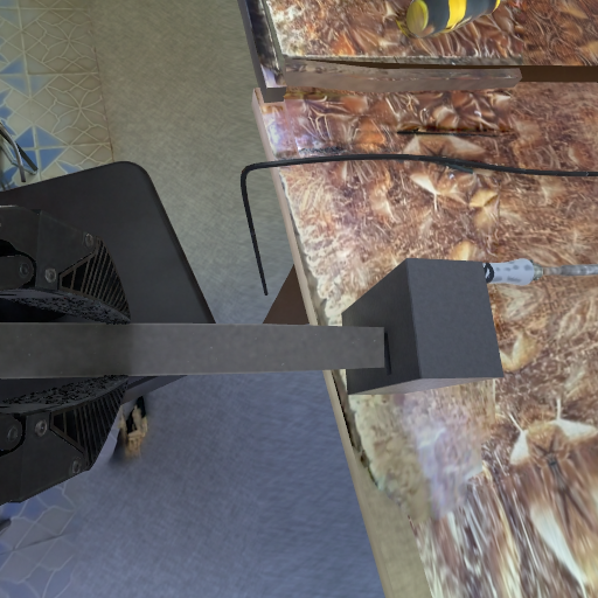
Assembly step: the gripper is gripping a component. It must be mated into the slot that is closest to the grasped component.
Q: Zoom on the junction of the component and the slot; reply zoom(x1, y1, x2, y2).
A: zoom(210, 230, 430, 450)
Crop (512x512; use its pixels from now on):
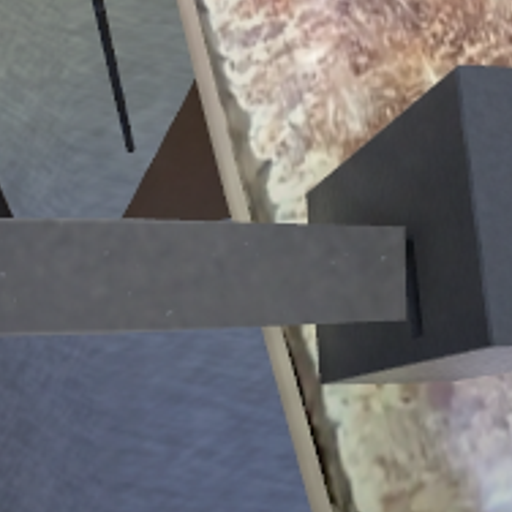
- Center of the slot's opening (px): [412, 286]
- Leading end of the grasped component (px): [401, 272]
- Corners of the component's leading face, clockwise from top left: [395, 227], [404, 226], [406, 320], [397, 318]
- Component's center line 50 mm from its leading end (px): [192, 275]
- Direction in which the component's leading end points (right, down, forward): [0.98, 0.01, 0.21]
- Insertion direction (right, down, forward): [0.98, 0.02, 0.21]
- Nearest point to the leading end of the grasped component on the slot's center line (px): [400, 286]
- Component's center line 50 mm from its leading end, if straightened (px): [192, 273]
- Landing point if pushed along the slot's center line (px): [413, 272]
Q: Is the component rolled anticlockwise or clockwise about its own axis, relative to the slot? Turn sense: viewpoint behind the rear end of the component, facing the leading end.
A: Clockwise
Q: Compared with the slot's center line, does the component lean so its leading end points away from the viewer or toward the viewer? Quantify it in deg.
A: Toward, 0.3 degrees
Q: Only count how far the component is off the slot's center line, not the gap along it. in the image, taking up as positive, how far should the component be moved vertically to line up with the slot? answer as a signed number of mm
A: -3.3 mm
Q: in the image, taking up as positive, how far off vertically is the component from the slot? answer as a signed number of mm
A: +3.3 mm
